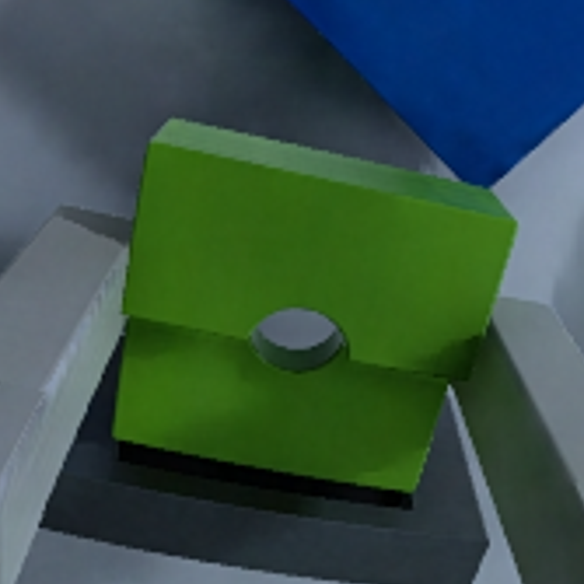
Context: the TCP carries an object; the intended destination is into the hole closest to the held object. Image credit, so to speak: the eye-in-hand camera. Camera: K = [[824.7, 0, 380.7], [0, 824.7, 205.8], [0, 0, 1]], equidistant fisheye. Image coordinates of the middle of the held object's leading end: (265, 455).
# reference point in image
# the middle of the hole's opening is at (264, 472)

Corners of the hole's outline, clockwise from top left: (120, 428), (408, 478), (413, 510), (109, 459)
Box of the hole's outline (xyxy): [109, 428, 413, 510]
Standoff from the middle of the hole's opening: 4.2 mm
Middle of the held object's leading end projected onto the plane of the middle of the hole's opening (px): (262, 471)
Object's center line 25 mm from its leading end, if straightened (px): (288, 346)
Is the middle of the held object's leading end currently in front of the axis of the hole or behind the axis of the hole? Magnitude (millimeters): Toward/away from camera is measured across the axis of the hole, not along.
0.1 mm behind
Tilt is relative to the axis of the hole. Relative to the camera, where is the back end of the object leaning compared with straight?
Away from the camera
